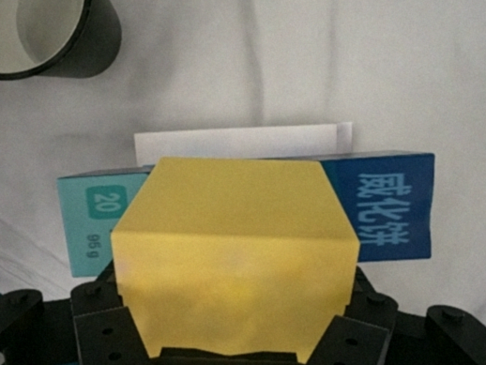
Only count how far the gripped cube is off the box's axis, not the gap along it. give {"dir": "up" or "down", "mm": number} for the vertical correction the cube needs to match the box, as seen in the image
{"dir": "up", "mm": 2.4}
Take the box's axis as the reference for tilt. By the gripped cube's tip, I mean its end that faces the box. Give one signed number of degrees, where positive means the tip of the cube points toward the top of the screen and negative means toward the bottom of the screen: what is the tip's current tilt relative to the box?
15
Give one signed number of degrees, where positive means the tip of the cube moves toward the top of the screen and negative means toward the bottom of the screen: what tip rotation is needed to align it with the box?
-15
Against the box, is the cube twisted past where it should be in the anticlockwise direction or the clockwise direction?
clockwise
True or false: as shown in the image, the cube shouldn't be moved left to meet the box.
True
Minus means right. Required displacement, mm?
-3.0 mm
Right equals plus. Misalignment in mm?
-3.0 mm
